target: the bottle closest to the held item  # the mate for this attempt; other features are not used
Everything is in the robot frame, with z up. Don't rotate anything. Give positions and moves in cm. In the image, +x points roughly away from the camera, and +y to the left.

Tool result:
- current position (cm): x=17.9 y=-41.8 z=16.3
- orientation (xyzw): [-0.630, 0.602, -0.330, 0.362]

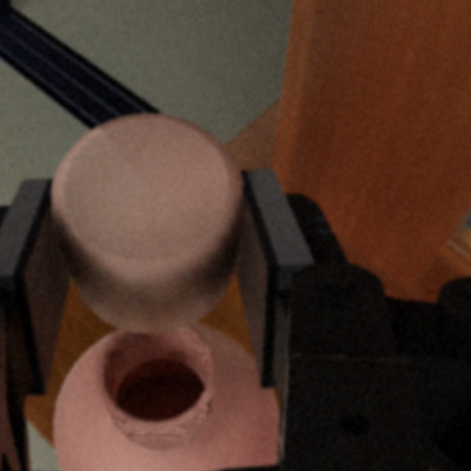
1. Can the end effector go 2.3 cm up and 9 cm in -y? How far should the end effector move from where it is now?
x=0.0 y=-9.0 z=2.3
